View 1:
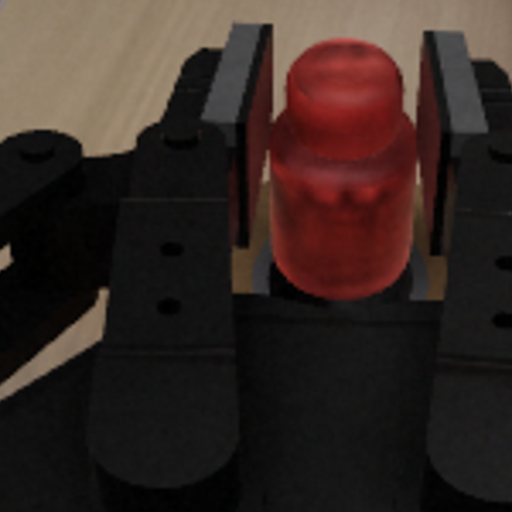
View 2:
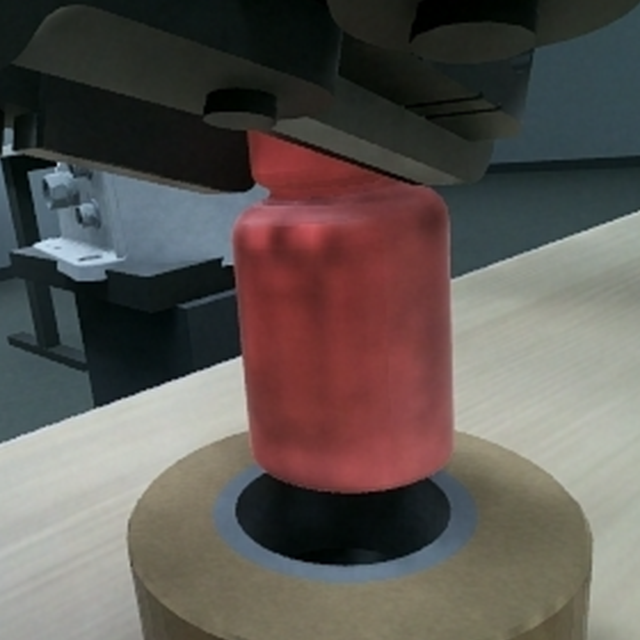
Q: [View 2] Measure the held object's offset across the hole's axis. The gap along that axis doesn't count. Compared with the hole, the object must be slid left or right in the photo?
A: Left
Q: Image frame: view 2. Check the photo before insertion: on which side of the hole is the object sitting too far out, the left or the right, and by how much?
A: The right, 1.9 mm
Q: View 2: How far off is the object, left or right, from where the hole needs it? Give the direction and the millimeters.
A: 1.9 mm right
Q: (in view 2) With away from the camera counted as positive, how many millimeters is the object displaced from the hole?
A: 3.0 mm
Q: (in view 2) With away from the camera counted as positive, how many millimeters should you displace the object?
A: -3.0 mm
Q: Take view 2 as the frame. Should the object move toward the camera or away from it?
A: toward
